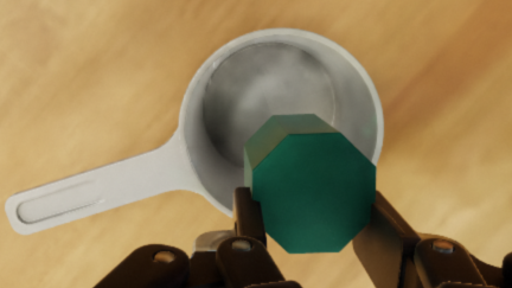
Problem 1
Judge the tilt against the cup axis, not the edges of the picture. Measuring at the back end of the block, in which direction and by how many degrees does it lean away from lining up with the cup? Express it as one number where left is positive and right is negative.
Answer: -2°
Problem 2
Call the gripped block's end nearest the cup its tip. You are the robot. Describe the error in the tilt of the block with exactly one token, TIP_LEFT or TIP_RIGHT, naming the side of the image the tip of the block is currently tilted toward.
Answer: TIP_LEFT
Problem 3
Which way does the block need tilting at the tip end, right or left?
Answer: Right
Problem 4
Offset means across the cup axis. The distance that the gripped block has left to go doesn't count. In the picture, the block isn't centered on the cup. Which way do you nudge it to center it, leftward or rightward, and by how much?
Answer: Leftward, 2.8 mm
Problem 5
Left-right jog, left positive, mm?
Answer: 2.8 mm
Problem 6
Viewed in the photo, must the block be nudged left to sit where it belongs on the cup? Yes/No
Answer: Yes
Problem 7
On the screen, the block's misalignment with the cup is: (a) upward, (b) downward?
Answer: (b) downward
